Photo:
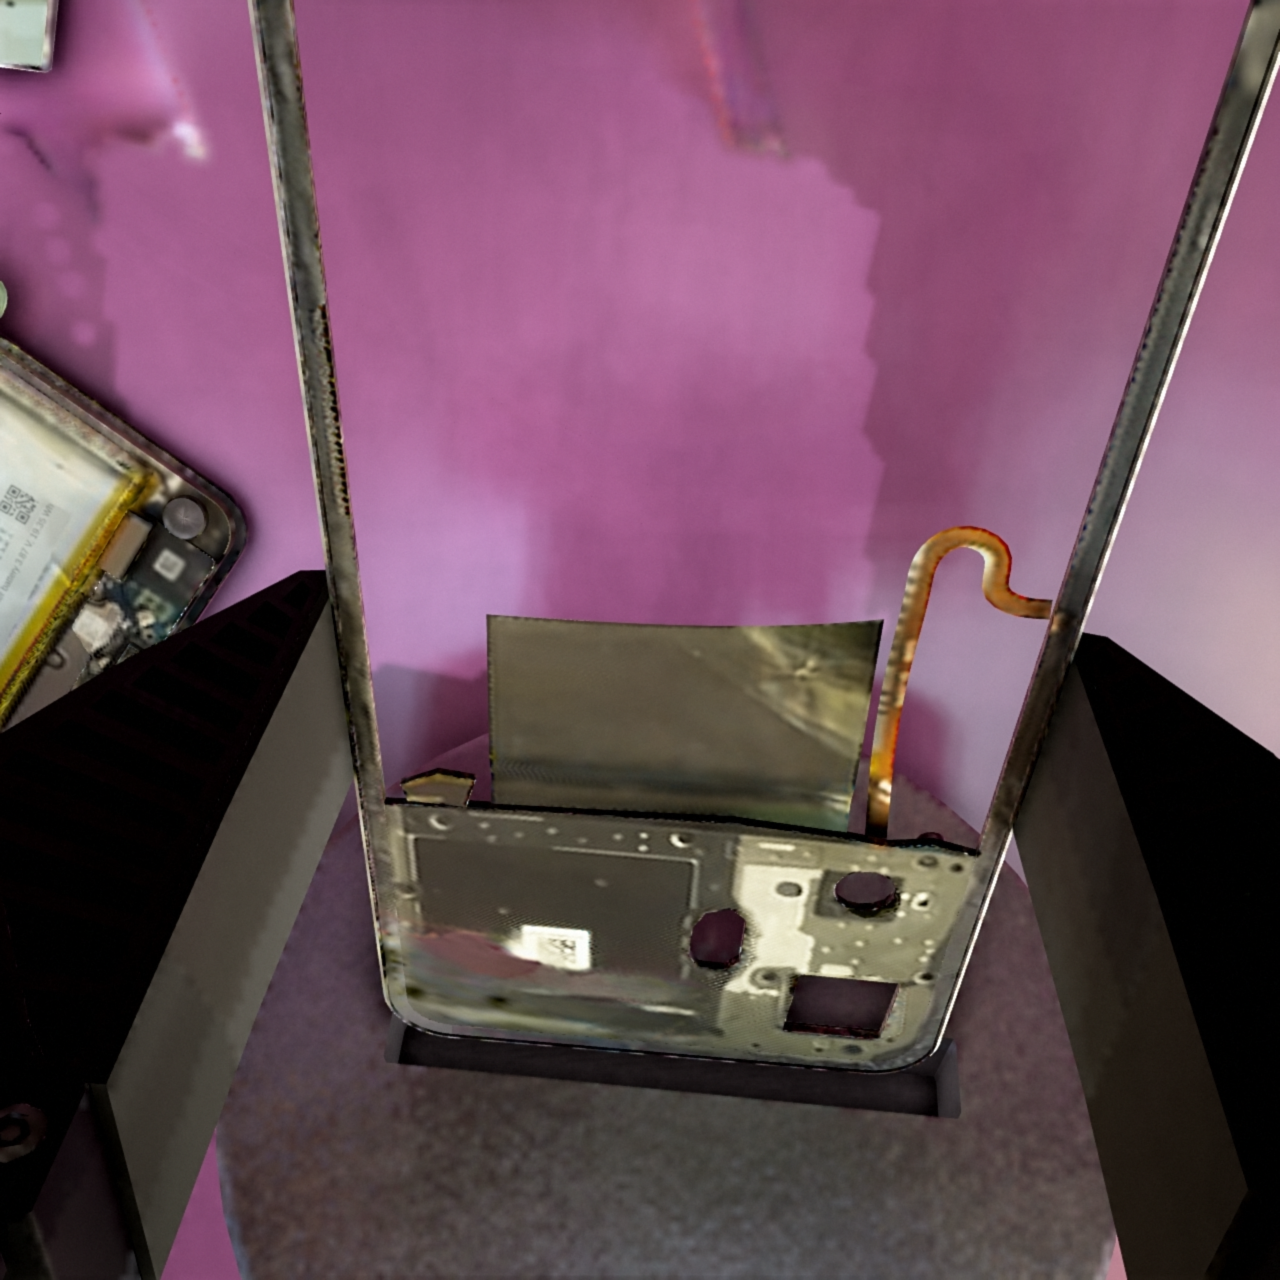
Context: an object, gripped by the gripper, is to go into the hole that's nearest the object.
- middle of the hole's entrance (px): (673, 1050)
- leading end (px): (658, 1038)
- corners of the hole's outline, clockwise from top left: (398, 984), (955, 1038), (961, 1119), (382, 1062)
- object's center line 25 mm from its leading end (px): (668, 932)
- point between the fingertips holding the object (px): (694, 651)
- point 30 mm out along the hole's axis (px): (690, 949)
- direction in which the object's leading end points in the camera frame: [-0.05, 0.75, 0.66]
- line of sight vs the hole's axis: 25 deg
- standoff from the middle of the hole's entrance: 2.7 mm
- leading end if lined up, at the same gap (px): (675, 1042)
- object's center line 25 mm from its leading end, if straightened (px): (670, 954)
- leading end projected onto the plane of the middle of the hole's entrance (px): (656, 1046)
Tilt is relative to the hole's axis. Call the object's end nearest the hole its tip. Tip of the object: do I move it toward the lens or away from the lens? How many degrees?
Away from the lens, 7°
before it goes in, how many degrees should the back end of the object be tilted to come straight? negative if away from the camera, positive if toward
+7°
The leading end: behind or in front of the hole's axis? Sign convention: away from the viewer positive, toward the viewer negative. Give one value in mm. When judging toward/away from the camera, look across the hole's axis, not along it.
+0.1
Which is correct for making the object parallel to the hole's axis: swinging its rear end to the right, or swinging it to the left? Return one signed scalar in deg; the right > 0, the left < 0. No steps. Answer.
+2
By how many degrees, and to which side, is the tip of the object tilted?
2° to the right
